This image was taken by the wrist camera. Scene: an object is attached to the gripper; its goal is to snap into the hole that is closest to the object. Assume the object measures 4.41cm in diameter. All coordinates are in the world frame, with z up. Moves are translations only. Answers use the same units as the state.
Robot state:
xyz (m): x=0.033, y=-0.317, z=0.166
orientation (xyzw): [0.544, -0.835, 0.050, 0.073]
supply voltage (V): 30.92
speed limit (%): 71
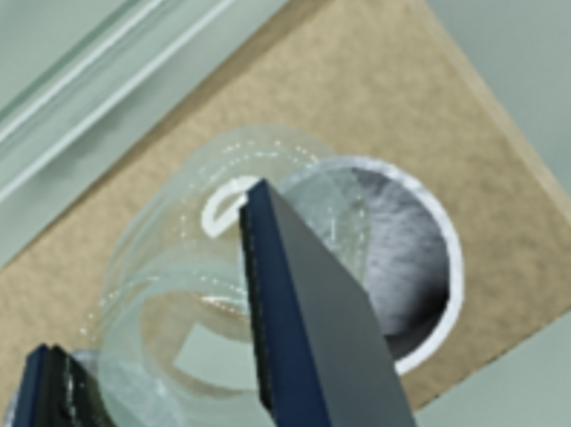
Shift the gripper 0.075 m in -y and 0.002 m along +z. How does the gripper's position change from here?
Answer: x=0.000, y=-0.075, z=0.002
